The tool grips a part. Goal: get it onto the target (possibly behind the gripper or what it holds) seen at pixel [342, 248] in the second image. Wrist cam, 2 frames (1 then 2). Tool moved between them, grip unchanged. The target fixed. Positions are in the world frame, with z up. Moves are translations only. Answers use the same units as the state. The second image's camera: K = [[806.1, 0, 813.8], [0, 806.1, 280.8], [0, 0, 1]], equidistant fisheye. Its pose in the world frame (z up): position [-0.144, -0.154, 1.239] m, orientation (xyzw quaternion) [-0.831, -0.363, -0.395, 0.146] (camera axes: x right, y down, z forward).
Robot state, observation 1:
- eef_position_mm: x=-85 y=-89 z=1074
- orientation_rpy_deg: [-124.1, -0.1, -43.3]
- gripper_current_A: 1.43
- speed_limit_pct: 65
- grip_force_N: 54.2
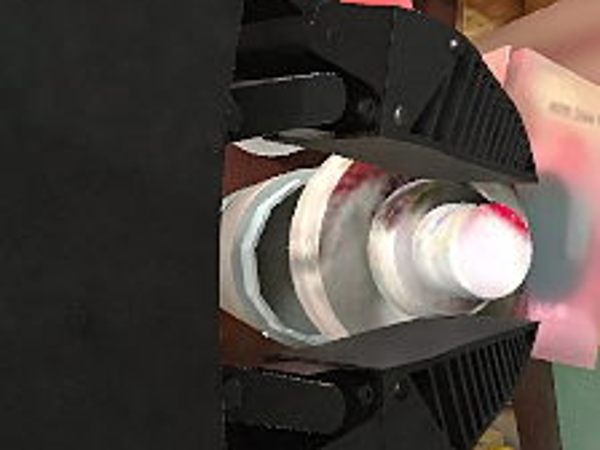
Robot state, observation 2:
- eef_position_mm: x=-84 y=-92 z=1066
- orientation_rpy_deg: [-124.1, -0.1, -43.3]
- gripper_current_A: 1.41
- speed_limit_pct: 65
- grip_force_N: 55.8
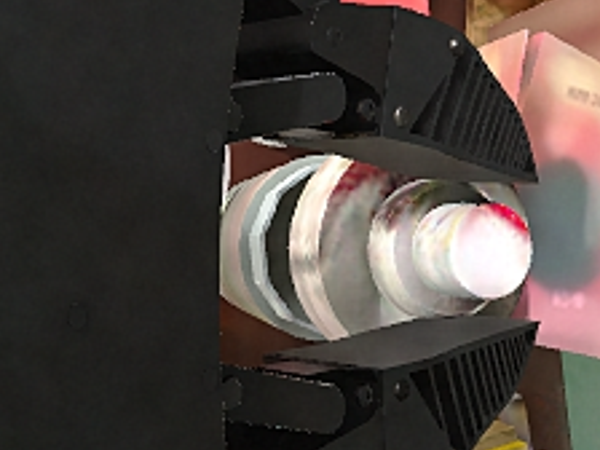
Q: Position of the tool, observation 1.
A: x=-85 y=-89 z=1074
